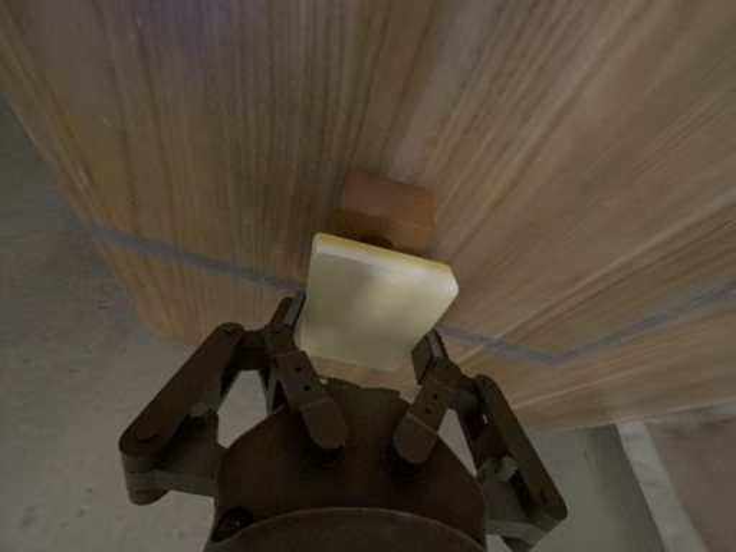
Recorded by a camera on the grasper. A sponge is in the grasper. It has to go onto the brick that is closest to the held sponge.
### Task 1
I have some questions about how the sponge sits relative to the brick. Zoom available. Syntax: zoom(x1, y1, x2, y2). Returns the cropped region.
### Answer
zoom(280, 180, 540, 440)
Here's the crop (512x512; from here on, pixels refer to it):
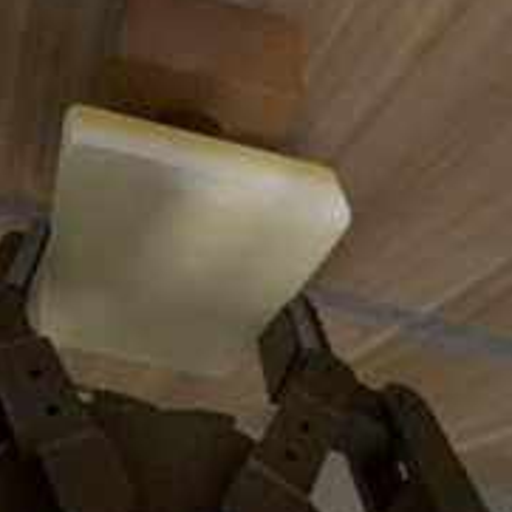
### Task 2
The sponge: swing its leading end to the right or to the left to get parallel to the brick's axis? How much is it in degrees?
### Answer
0.4° right
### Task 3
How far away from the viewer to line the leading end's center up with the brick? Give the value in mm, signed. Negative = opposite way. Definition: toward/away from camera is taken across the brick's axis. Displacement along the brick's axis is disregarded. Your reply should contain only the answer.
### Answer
-8.6
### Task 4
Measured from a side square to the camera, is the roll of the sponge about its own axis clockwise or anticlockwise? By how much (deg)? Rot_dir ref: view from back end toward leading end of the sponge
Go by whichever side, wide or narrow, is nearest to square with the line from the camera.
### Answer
8.5° clockwise
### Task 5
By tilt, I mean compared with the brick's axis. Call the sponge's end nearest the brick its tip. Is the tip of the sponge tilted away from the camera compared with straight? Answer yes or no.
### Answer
yes
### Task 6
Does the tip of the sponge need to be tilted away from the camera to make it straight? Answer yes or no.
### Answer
no
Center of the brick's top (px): (170, 194)
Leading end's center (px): (162, 246)
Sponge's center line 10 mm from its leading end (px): (158, 271)
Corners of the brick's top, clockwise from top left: (113, 49), (307, 99), (205, 283), (78, 256)
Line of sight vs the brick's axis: 50.3°
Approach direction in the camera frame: [0.11, -0.76, 0.65]
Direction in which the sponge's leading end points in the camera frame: [0.10, -0.73, 0.68]
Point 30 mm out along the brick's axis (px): (158, 271)
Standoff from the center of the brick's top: 15.1 mm
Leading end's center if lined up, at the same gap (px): (164, 230)
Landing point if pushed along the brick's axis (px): (167, 209)
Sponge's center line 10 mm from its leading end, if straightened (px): (158, 272)
